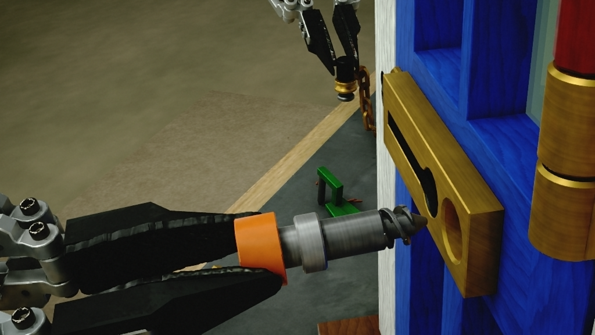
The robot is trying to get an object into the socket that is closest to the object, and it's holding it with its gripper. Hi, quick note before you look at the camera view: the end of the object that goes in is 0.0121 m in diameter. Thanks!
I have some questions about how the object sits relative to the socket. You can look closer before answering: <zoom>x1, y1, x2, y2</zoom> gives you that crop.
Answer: <zoom>210, 50, 470, 310</zoom>
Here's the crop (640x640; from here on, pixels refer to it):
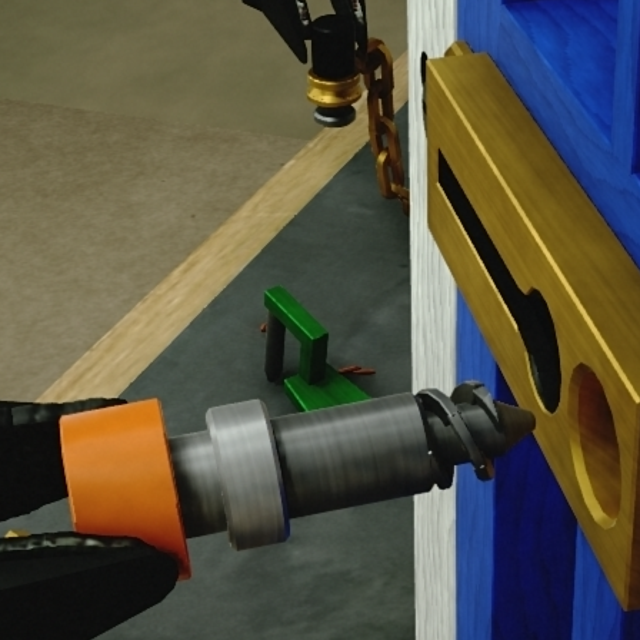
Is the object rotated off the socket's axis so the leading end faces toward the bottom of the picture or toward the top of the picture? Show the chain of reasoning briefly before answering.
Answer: Leading end at (534, 419)
50 mm back along its center line: (119, 499)
If it were straight, that would be at (115, 477)
The difference has a component of 21.5 px toward the bottom of the picture
At about 8.63 px/mm, that's 21.5 / 8.63 = 2.5 mm
Its rear end leans asin(2.5 / 50) = 3° that way, so its leading end points toward the top of the picture
Final answer: up
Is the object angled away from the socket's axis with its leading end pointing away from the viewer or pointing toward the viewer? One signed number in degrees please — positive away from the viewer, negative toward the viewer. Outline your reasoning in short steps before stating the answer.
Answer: If it were straight, the object would be seen about 76° from end-on
It's seen about 78° from end-on
Its rear end leans 78 - 76 = 2° away from the viewer, so its leading end points toward the viewer
Final answer: -2
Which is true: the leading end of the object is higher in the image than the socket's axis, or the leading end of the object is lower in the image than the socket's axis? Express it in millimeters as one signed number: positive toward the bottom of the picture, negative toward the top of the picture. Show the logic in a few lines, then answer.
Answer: Leading end at (534, 419), socket at (596, 445)
Gap along the axis ≈ 6.9 mm
Pushed straight in, it lands at (591, 412)
Its miss has a component of 33.5 px toward the top of the picture
Scale that way ≈ 8.49 px/mm
Offset = 33.5 / 8.49 = 3.9 mm
Final answer: -3.9
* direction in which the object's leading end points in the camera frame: [0.98, -0.18, 0.05]
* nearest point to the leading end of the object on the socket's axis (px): (539, 453)
